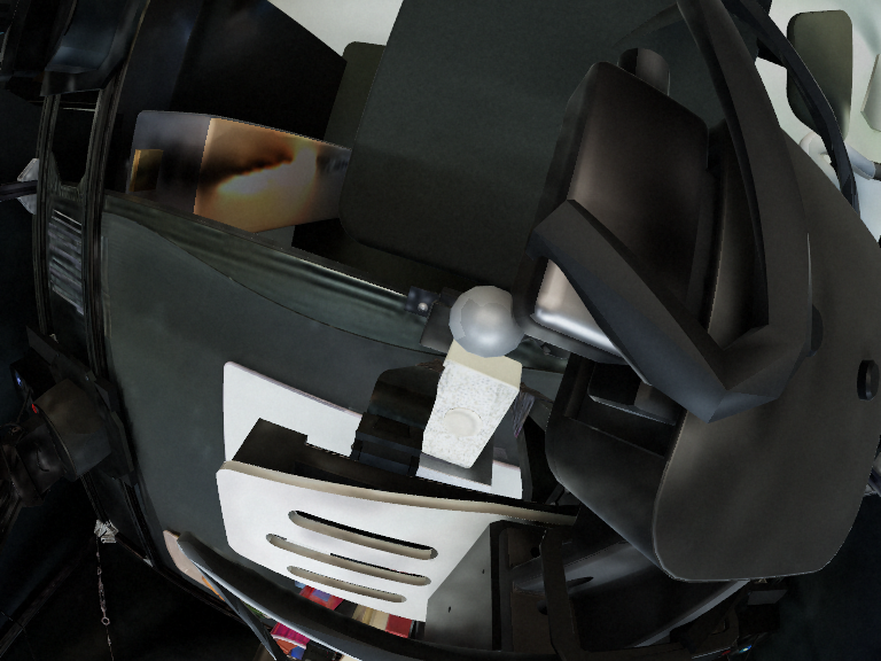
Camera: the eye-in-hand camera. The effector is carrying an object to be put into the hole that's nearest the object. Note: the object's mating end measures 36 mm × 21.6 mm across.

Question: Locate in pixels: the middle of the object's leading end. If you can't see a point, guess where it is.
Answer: (445, 446)

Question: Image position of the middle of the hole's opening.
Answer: (425, 443)

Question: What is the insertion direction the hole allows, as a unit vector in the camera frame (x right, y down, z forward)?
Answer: [-0.26, 0.90, 0.36]

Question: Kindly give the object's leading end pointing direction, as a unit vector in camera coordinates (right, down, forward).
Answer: [-0.26, 0.80, 0.55]

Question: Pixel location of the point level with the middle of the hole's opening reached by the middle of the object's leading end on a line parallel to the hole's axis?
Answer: (443, 451)

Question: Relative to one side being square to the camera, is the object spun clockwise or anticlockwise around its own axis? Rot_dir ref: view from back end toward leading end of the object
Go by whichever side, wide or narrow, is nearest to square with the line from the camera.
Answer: Anticlockwise

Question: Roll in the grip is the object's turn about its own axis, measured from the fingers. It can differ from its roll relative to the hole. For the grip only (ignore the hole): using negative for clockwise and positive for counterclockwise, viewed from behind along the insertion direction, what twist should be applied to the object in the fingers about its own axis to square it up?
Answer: 8°

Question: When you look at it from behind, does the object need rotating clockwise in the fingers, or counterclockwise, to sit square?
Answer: counterclockwise

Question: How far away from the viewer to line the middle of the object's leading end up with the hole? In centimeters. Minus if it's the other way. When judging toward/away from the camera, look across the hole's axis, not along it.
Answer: +0.14

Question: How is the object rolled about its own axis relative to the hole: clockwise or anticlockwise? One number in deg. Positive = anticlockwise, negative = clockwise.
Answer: -3

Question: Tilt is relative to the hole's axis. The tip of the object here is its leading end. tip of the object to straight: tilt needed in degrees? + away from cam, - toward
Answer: -12°

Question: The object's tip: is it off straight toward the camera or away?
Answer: Away, by 12°.

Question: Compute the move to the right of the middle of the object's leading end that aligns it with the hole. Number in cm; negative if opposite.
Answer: -1.17
